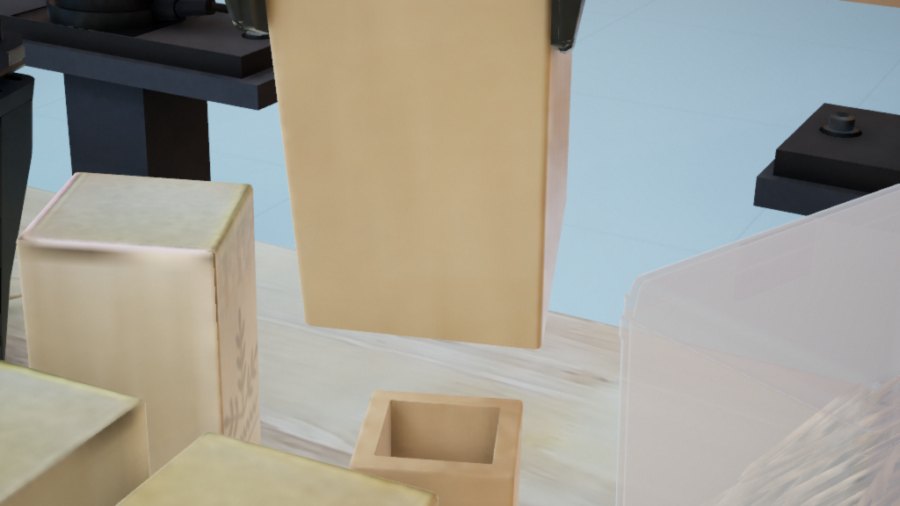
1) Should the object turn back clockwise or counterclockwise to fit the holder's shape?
counterclockwise
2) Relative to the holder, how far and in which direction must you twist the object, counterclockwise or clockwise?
Twist it 4° counterclockwise.
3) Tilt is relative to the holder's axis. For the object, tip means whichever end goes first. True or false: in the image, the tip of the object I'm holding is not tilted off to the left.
True
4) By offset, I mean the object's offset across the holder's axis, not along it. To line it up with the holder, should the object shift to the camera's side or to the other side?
the other side
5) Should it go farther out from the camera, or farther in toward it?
Farther out from the camera, 1.9 mm.
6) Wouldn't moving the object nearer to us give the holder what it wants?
No
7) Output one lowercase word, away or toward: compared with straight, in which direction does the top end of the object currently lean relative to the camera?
toward
